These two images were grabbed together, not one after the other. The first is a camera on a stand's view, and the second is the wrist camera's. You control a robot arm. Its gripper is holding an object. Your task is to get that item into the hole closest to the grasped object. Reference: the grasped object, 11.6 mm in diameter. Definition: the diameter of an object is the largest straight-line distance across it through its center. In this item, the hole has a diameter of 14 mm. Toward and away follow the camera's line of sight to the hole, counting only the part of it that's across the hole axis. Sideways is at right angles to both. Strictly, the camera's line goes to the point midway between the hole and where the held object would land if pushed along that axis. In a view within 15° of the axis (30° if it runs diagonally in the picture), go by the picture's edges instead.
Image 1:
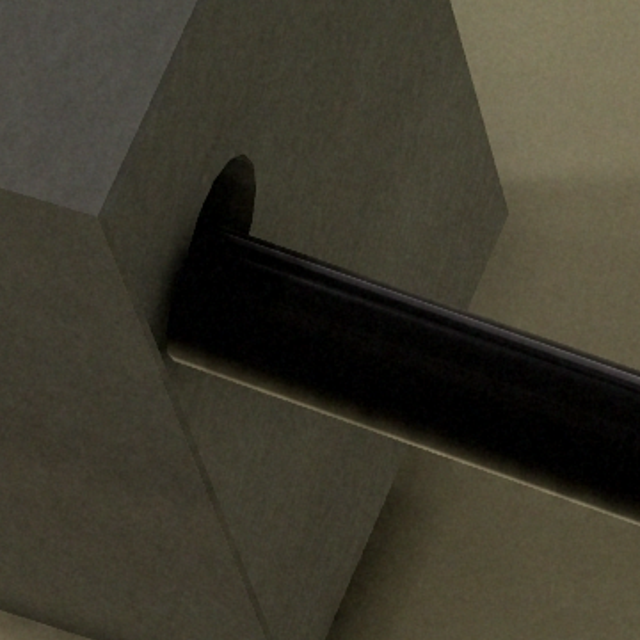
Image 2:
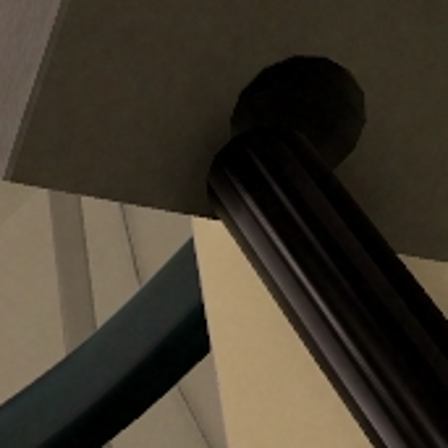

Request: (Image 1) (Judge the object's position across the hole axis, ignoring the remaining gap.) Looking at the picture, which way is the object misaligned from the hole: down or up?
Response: Down
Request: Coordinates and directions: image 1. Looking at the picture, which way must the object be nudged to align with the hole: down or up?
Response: Up
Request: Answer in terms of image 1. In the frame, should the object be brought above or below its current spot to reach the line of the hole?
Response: Above
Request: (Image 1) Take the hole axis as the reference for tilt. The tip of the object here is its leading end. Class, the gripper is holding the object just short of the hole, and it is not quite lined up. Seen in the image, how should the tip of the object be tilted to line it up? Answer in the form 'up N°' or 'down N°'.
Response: down 2.4°
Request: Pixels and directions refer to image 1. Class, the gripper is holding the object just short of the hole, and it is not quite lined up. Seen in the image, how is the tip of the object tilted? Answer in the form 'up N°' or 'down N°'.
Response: up 2.4°
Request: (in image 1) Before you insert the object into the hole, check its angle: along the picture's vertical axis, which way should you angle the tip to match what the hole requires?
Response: Down
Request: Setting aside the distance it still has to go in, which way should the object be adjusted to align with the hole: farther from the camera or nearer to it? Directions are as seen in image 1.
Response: Farther
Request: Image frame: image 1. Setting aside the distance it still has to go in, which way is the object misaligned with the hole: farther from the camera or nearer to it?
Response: Nearer
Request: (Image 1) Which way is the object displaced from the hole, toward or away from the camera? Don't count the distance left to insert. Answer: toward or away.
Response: toward
